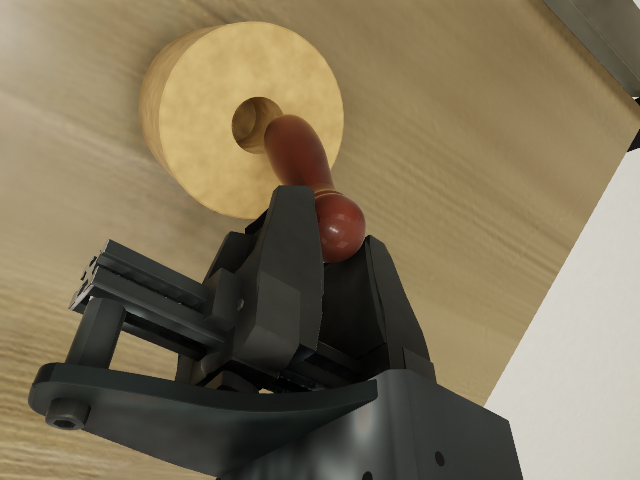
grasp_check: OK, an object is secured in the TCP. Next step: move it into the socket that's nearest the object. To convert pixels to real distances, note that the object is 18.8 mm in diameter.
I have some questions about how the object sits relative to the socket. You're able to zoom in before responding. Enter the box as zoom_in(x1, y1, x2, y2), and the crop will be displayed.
zoom_in(130, 0, 410, 280)
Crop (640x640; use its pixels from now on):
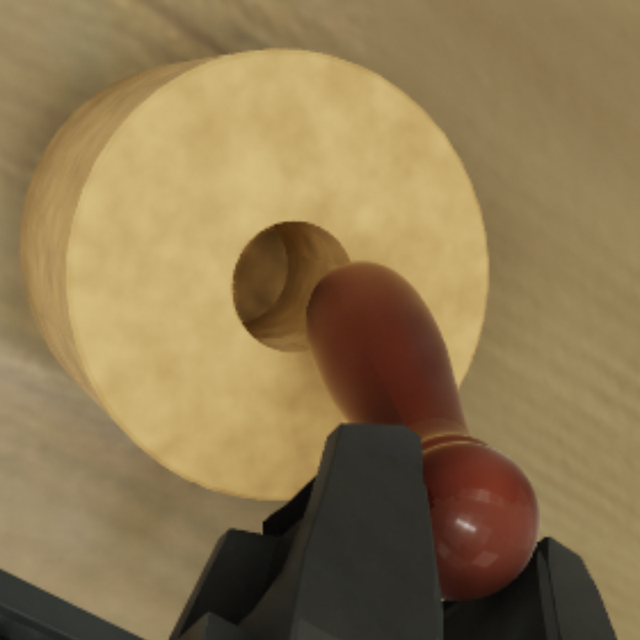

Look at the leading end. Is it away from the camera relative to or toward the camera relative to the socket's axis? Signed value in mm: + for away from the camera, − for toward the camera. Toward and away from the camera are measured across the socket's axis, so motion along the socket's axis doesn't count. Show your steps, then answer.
Leading end at (358, 310), socket at (294, 287)
Gap along the axis ≈ 6.4 mm
Pushed straight in, it lands at (343, 305)
Its miss has a component of 51.7 px away from the camera
Scale that way ≈ 5.94 px/mm
Offset = 51.7 / 5.94 = 8.7 mm
Answer: 8.7

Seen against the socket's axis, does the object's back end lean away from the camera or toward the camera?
Toward

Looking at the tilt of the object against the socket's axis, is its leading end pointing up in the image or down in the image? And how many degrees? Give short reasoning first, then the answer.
Leading end at (358, 310)
50 mm back along its center line: (432, 464)
If it were straight, that would be at (515, 365)
The difference has a component of 121.1 px down in the image
At about 8.28 px/mm, that's 121.1 / 8.28 = 14.6 mm
Its back end leans asin(14.6 / 50) = 17° that way, so its leading end points up in the image
Answer: Up, 17°

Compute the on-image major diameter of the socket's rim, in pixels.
132 px

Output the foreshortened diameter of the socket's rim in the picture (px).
122 px

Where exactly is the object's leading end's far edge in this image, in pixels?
(406, 328)

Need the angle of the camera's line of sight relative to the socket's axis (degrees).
20°
